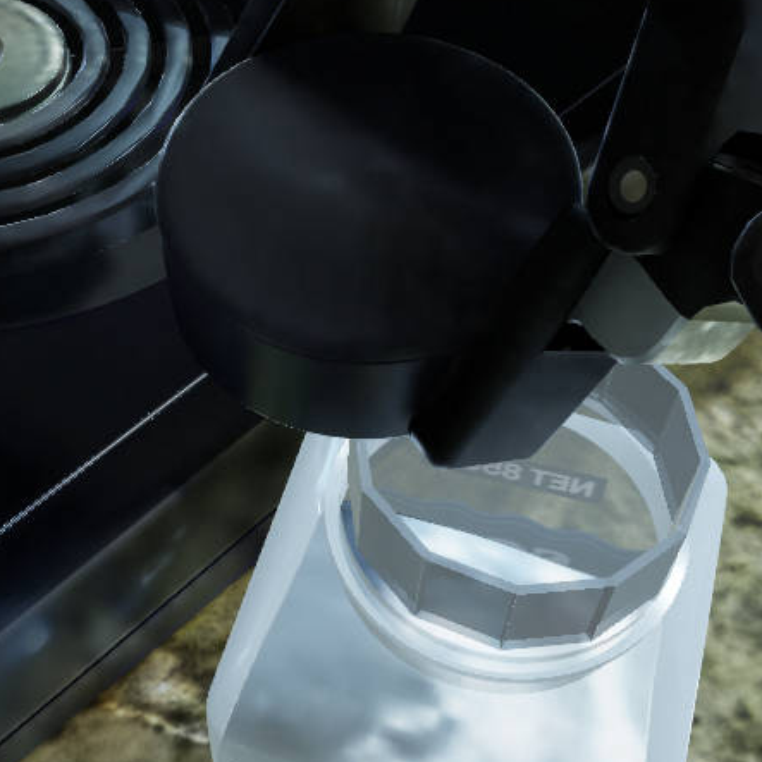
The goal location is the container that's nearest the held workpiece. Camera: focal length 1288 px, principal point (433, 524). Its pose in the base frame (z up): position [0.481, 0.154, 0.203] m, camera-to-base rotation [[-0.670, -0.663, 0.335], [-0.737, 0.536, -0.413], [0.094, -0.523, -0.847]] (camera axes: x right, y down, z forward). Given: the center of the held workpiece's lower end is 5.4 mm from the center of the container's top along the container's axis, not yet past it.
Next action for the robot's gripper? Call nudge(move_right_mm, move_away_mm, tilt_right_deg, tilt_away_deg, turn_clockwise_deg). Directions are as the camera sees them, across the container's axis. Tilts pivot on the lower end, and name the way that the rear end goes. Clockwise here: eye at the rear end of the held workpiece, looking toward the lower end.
nudge(25.9, -19.2, 3, 3, 0)

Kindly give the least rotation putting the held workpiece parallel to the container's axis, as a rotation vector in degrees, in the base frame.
[4, 0, 0]

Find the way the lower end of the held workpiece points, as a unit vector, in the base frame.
[0.00, -0.07, -1.00]

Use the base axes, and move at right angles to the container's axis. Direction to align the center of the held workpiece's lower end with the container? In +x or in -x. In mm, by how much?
32.2 mm -x

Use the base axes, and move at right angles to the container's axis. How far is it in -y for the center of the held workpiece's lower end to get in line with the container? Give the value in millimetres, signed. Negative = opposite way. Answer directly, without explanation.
2.0

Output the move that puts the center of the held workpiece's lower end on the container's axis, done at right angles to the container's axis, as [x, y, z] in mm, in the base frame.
[-32.2, -2.0, 0.0]
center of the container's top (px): (531, 436)
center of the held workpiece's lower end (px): (369, 275)
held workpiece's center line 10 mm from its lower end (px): (369, 226)
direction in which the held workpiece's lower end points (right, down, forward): [-0.04, 0.48, 0.88]
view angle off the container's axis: 37 deg
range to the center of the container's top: 17.7 cm
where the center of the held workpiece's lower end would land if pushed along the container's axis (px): (367, 300)
